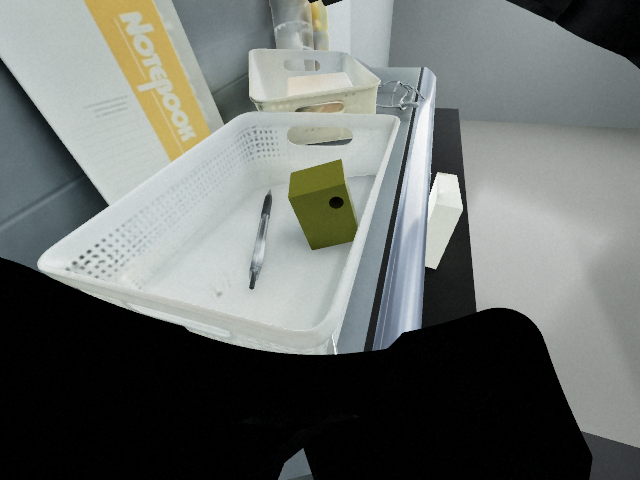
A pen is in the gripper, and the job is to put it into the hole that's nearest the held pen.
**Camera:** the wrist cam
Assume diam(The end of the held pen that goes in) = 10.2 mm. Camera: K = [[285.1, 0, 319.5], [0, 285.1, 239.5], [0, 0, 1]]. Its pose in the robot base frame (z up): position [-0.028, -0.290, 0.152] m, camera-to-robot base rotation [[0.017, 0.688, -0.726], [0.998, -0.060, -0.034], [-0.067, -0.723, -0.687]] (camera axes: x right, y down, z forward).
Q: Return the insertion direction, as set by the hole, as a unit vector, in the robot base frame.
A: [-1.00, 0.00, 0.00]
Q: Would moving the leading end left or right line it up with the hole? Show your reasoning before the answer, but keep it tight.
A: Leading end at [331, 336], hole at [336, 202]
Gap along the axis ≈ 116.0 mm
Pushed straight in, it lands at [324, 196]
Its miss has a component of 11.5 px left
Scale that way ≈ 1.28 px/mm
Offset = 11.5 / 1.28 = 9.0 mm
Answer: Right
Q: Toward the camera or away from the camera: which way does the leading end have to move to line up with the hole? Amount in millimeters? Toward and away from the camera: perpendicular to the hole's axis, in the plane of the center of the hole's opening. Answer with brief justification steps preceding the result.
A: Leading end at [331, 336], hole at [336, 202]
Gap along the axis ≈ 116.0 mm
Pushed straight in, it lands at [324, 196]
Its miss has a component of 7.1 px toward the camera
Scale that way ≈ 1.05 px/mm
Offset = 7.1 / 1.05 = 6.8 mm
Answer: Away, 6.8 mm
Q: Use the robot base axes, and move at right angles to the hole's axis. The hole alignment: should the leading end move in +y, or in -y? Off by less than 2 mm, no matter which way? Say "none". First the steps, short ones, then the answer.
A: Move right ≈ 9.0 mm, along [0.00, 1.00, 0.02]
Move away from the camera ≈ 6.8 mm, along [0.00, 0.02, -1.00]
y: 9.0 × 1.0 + 6.8 × 0.02 = 9.1 mm
Answer: +y
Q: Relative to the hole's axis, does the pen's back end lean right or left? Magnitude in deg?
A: Unclear from this view: probably between 20° left and 10° right. A closer look or another angle would help.
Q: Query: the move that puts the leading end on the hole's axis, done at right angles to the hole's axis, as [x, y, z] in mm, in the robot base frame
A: [0.0, 9.1, -6.6]
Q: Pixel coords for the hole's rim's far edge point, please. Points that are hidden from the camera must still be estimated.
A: [336, 208]
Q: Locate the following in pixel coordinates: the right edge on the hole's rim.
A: [343, 202]
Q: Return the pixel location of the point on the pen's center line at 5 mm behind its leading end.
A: [331, 346]
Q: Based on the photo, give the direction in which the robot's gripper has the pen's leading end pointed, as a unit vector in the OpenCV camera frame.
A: [-0.02, -0.69, 0.72]
